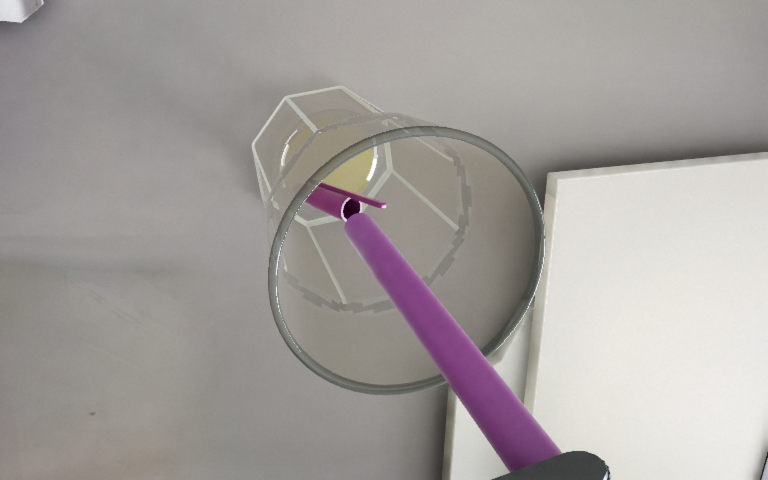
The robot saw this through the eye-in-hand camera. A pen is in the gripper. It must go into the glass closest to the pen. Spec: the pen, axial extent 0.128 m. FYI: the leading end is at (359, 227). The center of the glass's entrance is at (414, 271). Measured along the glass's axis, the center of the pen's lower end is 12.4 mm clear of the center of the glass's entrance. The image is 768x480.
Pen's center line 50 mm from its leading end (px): (425, 314)
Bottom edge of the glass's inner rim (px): (412, 388)
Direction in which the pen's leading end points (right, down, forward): [-0.31, -0.38, 0.87]
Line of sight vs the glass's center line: 32°
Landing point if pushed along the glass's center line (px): (347, 211)
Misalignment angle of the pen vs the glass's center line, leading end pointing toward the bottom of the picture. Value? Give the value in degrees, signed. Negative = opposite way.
0
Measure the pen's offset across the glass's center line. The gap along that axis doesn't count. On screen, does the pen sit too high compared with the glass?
Yes
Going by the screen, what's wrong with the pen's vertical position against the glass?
It's high
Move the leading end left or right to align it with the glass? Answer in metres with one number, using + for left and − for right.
-0.0205
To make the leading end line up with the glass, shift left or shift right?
Right
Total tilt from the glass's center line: 1°
